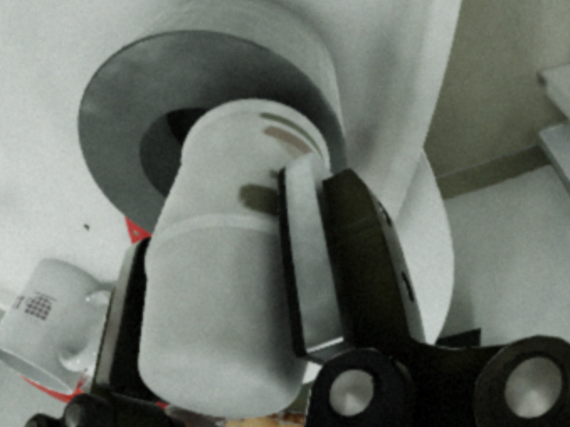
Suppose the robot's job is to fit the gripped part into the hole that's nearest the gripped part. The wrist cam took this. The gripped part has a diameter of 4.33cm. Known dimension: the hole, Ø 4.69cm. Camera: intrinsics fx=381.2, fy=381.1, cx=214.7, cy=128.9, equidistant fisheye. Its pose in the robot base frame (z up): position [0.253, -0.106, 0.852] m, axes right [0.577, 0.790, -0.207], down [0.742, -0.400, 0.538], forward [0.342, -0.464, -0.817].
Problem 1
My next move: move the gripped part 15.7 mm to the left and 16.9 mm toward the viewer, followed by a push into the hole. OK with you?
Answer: Not yet. That move goes the wrong way. Tilt the gripped part's back end 5 degrees away from the viewer, pivoting on its leading end. Move the gripped part 15.7 mm to the left and 16.9 mm away from the viewer. Then push it straight in.

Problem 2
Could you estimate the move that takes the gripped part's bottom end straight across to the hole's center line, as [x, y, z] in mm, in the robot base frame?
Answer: [-0.3, -23.1, 0.0]

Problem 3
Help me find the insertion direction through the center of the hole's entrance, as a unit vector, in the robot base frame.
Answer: [0.00, 0.00, -1.00]

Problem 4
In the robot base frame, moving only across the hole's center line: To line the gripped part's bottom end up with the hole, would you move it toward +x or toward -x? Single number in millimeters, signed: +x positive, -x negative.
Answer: -0.3
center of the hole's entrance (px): [203, 166]
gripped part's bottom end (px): [255, 165]
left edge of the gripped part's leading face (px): [184, 145]
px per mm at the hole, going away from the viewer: 2.2
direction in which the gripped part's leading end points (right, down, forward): [0.17, -0.47, 0.86]
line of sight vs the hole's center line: 41 degrees
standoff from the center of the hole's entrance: 12.2 mm
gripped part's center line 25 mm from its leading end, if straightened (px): [242, 228]
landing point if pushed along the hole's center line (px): [259, 141]
